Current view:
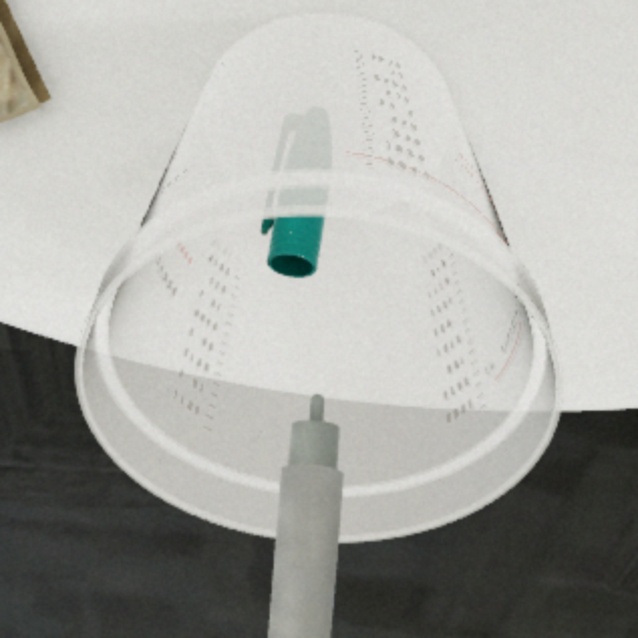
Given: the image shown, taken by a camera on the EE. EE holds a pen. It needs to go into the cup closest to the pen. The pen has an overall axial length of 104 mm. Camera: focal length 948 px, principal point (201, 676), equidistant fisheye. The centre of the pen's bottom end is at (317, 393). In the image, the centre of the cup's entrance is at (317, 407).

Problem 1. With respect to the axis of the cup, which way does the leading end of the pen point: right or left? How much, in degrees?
1.3 deg right

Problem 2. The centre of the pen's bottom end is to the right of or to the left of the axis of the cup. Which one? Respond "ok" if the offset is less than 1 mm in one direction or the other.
ok

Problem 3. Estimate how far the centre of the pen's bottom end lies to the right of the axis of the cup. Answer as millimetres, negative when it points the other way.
-0.1

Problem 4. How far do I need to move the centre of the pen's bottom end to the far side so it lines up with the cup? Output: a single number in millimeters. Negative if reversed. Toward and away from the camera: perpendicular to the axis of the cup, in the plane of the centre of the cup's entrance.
+4.2

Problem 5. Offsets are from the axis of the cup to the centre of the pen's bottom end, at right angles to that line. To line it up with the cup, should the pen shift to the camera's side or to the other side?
the other side

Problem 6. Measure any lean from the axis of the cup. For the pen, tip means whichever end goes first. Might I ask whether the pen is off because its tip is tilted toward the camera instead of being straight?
Yes
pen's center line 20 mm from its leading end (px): (310, 496)
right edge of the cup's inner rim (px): (550, 425)
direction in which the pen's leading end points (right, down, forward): [0.09, -1.00, 0.00]

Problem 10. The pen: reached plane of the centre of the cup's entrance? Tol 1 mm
yes
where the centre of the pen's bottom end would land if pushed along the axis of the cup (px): (317, 392)
